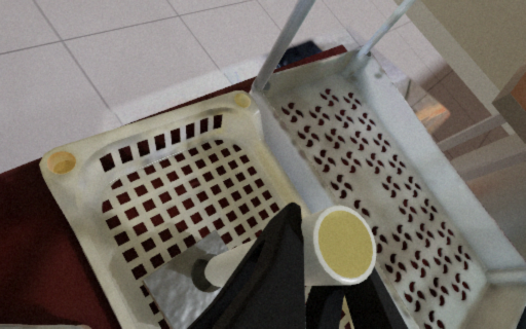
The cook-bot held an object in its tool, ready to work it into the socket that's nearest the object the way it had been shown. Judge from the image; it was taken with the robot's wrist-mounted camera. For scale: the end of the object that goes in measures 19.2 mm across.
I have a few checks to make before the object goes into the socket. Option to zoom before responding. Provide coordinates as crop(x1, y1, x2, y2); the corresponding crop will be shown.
crop(150, 210, 260, 320)
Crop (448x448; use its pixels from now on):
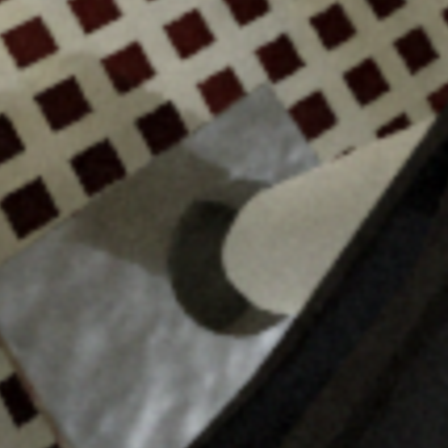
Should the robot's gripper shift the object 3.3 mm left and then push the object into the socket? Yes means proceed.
Yes. It's already straight, so go ahead.
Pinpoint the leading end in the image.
[266, 252]
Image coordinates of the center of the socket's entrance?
[243, 255]
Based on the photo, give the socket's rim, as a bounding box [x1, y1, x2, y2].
[167, 178, 315, 337]
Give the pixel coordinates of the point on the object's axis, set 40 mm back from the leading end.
[334, 237]
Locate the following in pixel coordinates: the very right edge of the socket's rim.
[315, 257]
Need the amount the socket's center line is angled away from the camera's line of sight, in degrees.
12 deg
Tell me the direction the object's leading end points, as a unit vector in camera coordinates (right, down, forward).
[-0.38, 0.38, 0.84]
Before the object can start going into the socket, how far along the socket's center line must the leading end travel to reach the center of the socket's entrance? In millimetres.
Hard to tell from nearly end-on: probably 0 to 15 mm. A look from the side would help.
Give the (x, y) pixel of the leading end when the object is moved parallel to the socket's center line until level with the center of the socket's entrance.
[262, 253]
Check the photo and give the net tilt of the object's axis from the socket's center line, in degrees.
0 deg
